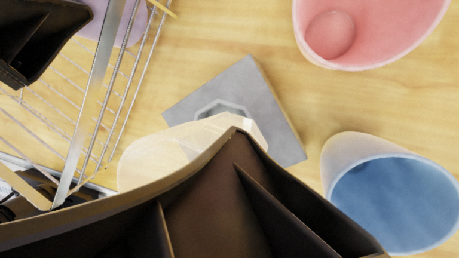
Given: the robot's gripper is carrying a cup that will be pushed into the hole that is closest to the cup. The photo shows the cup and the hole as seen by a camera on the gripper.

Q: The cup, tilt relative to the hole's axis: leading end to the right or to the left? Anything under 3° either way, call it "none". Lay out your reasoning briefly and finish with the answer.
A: Leading end at (232, 145)
10 mm back along its center line: (229, 149)
If it were straight, that would be at (229, 149)
The difference has a component of 0.9 px to the left
At about 1.07 px/mm, that's 0.9 / 1.07 = 0.8 mm
Its rear end leans asin(0.8 / 10) = 5° that way, so its leading end points to the right
So: Right
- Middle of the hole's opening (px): (223, 135)
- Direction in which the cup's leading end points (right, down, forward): [0.35, -0.30, 0.89]
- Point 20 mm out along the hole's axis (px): (217, 140)
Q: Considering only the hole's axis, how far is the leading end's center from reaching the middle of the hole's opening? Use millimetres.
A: Unclear at this size: probably 27 to 50 mm. A closer look would settle it.
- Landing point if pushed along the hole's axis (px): (240, 135)
